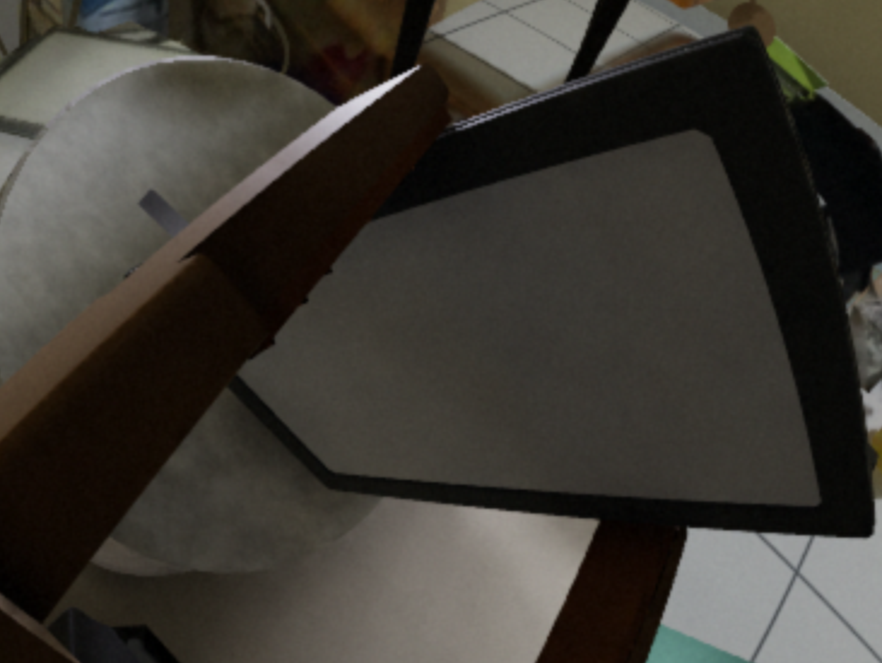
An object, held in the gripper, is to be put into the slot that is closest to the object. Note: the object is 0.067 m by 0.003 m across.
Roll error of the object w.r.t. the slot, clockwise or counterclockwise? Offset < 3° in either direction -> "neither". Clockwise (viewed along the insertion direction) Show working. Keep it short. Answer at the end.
Across its leading end, its midline runs from [126, 272] to [331, 485]
Matched to the slot, that would run from [118, 281] to [336, 476]
So it's rolled about 4° clockwise
=> Clockwise
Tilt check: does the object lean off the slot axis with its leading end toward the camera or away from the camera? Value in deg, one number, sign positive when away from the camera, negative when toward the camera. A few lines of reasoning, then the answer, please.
If it were straight, the object would be seen about 30° from end-on
It's seen about 31° from end-on
Its tail end leans 31 - 30 = 1° away from the camera, so its leading end points toward the camera
=> -1
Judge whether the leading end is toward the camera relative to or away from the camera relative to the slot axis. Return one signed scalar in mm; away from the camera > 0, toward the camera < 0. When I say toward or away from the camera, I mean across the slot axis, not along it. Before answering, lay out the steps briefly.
Leading end at [236, 387], slot at [255, 302]
Gap along the axis ≈ 5.0 mm
Pushed straight in, it lands at [224, 388]
Its miss has a component of 46.0 px toward the camera
Scale that way ≈ 3.9 px/mm
Offset = 46.0 / 3.9 = 11.8 mm
=> -11.8
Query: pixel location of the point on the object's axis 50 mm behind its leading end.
[405, 376]
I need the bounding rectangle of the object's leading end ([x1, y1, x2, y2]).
[121, 267, 334, 490]
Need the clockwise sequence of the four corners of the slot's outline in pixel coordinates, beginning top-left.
[151, 187], [357, 387], [347, 404], [137, 203]
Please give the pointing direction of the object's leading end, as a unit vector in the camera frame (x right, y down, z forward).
[-0.60, 0.04, 0.80]
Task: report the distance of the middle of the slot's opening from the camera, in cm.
15.5 cm
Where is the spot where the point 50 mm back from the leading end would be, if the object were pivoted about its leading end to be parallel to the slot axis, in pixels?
[402, 374]
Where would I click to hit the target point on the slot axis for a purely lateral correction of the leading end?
[267, 299]
